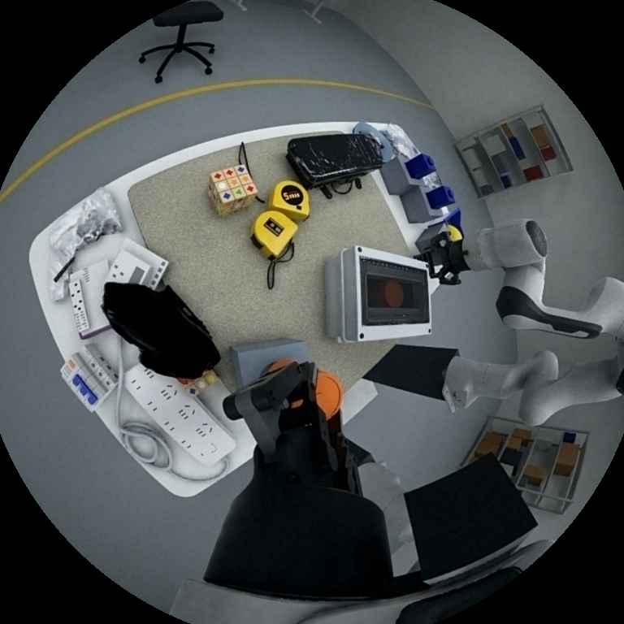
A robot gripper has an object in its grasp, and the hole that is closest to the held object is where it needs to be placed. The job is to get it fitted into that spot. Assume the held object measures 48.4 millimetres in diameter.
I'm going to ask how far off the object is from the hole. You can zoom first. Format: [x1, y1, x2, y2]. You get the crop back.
[240, 330, 340, 430]
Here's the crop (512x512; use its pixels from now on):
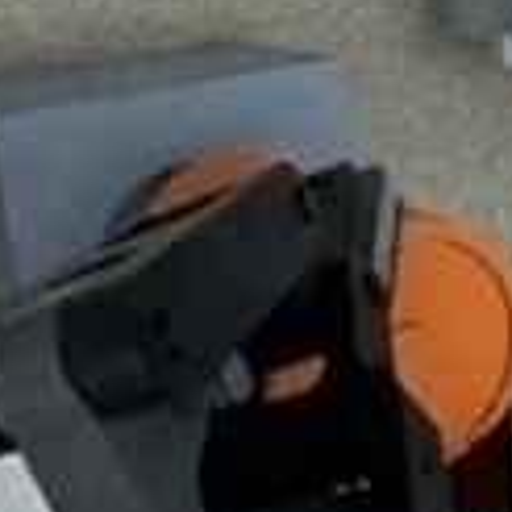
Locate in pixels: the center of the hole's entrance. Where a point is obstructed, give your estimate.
(200, 265)
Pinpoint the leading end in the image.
(239, 251)
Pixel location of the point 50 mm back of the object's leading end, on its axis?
(331, 310)
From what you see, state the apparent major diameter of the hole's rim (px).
207 px
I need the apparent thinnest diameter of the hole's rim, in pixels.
192 px
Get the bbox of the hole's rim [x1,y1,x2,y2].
[98, 163, 296, 364]
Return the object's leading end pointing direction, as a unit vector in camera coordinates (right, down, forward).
[-0.44, 0.04, 0.90]
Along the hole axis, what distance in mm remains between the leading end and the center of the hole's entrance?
Unclear at this size: roughly 17 to 48 mm. A closer look would help.
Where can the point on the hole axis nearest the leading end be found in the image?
(239, 293)
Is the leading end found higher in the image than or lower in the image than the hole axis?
Higher
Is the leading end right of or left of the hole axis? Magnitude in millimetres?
Right, 0.4 mm
